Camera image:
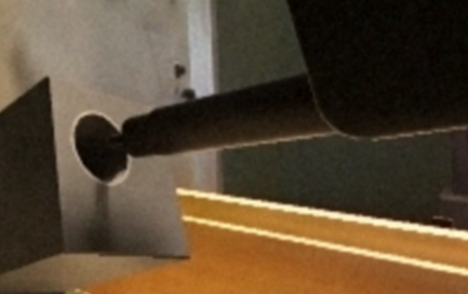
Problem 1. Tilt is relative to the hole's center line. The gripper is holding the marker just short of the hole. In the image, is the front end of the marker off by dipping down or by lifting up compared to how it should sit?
up
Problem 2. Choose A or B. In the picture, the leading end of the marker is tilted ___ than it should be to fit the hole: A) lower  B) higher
B
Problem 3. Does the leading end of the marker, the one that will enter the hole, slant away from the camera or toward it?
away
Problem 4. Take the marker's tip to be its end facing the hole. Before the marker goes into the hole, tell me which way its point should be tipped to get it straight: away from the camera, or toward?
Toward
